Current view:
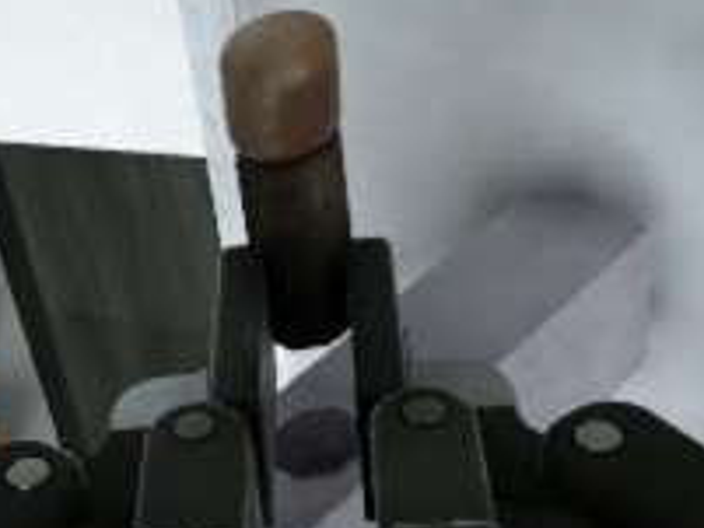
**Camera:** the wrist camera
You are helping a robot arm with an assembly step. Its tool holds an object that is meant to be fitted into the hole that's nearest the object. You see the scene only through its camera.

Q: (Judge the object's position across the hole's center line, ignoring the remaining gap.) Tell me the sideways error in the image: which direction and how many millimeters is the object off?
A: Right, 2 mm

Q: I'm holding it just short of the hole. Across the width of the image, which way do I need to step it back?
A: To the left.

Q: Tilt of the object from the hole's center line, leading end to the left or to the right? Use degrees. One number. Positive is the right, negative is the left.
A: -1
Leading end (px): (311, 325)
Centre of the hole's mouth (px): (316, 442)
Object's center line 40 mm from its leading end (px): (275, 83)
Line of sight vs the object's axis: 52°
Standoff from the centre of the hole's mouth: 0.022 m
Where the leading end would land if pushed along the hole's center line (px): (329, 432)
